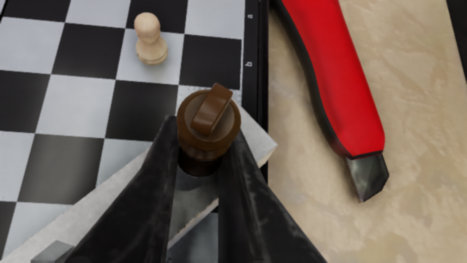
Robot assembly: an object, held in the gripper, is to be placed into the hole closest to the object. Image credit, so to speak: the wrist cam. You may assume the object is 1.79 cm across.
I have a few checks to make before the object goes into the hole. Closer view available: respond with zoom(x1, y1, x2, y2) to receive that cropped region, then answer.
zoom(80, 20, 290, 230)
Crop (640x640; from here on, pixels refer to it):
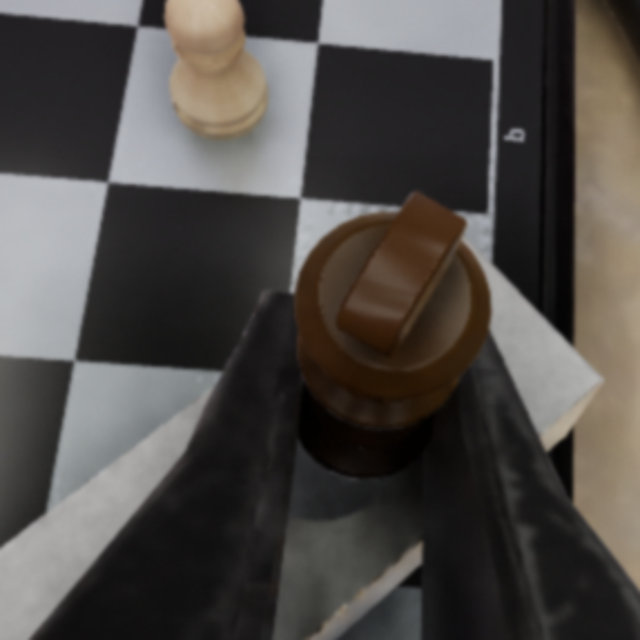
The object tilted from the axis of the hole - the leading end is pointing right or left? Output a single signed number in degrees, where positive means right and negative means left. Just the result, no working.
-2.7
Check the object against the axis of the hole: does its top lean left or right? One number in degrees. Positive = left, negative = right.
-2.7
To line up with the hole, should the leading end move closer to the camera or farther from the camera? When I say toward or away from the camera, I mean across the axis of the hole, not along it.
Closer
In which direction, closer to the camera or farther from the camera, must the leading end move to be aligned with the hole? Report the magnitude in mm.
3 mm closer
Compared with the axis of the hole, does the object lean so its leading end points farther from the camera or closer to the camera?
Farther
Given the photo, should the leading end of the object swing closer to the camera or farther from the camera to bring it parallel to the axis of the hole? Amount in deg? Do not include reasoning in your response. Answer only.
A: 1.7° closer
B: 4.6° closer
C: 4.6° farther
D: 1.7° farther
B
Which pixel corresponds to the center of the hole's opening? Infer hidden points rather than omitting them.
(321, 444)
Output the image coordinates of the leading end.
(363, 412)
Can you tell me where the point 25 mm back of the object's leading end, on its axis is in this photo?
(378, 360)
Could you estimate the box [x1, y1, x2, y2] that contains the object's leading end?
[293, 345, 433, 482]
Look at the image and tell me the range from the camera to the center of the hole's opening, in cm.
13.5 cm
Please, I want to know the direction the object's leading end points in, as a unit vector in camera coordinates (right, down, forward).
[-0.15, 0.28, 0.95]
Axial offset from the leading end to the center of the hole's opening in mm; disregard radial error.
3 mm
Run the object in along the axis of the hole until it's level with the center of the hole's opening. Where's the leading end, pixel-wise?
(363, 420)
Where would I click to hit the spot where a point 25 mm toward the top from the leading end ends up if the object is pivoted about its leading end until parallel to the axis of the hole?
(365, 342)
